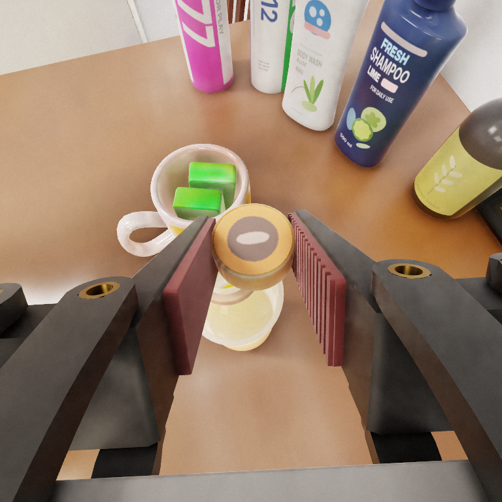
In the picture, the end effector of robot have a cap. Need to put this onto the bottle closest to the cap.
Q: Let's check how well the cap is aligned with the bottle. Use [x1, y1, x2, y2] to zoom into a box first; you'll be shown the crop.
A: [170, 190, 400, 420]
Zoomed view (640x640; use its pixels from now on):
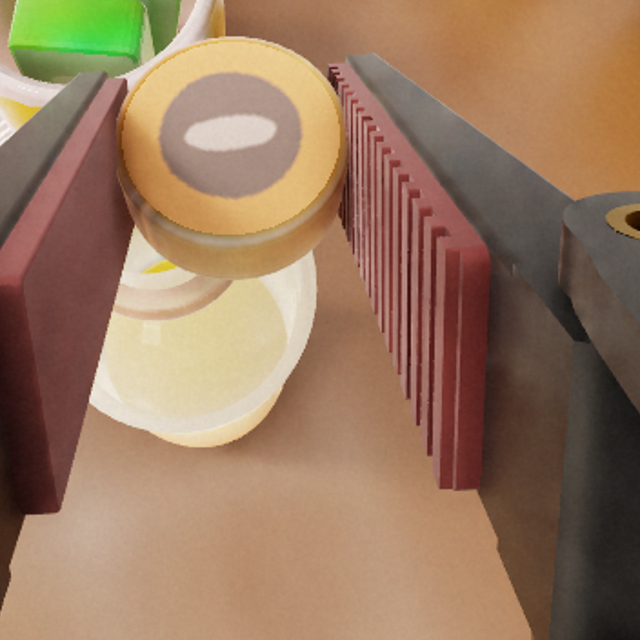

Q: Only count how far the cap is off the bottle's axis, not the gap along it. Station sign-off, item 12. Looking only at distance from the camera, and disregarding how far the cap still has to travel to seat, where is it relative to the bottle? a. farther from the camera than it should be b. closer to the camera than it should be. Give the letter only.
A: b

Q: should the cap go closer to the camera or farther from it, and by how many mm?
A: farther from the camera, 4.2 mm

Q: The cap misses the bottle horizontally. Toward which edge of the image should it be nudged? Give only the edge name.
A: left

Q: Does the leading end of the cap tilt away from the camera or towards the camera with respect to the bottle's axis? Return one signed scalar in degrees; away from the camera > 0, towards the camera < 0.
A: -5

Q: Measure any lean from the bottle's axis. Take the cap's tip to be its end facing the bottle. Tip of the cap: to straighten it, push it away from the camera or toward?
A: Away

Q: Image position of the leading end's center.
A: (233, 175)

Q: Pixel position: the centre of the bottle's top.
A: (154, 217)

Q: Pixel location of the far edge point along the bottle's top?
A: (141, 133)

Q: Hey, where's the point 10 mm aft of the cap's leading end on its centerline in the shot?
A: (231, 145)

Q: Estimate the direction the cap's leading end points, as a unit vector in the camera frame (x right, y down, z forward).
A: [0.04, 0.43, 0.90]

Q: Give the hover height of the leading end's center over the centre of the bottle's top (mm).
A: 25.8 mm

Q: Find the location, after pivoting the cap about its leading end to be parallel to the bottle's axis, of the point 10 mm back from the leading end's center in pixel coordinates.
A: (233, 150)

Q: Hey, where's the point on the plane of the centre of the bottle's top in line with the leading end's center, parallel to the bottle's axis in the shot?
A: (234, 226)
